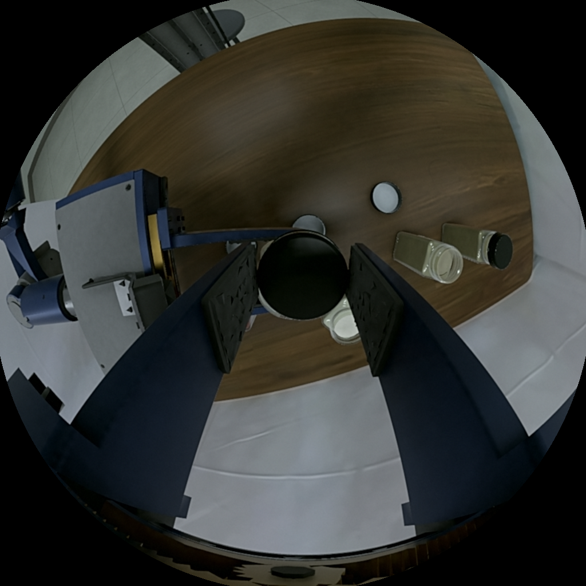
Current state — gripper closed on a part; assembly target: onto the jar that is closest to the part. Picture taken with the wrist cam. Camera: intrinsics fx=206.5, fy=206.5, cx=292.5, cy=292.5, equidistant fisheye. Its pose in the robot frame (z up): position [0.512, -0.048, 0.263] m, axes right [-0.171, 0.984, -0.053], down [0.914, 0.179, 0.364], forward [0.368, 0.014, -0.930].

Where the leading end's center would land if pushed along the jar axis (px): (303, 270)
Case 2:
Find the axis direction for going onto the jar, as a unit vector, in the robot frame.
[0.00, 0.00, -1.00]
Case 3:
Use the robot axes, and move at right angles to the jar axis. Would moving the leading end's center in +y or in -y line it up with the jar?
-y
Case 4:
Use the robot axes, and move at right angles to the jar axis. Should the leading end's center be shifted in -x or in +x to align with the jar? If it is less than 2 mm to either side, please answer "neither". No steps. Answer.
+x
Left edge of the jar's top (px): (256, 285)
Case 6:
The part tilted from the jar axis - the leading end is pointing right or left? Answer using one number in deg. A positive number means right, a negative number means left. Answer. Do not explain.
0
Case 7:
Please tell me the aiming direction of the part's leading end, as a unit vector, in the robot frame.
[0.01, 0.01, -1.00]
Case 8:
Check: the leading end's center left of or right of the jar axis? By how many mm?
Right, 5.1 mm
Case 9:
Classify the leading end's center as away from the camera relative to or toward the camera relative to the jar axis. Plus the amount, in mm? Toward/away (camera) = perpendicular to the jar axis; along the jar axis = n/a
Toward, 10.6 mm
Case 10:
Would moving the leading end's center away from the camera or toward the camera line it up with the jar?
Away
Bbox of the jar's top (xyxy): [256, 255, 325, 319]
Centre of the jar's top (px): (290, 289)
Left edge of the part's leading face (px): (260, 267)
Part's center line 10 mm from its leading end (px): (302, 278)
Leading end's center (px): (303, 272)
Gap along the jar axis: 2.9 mm
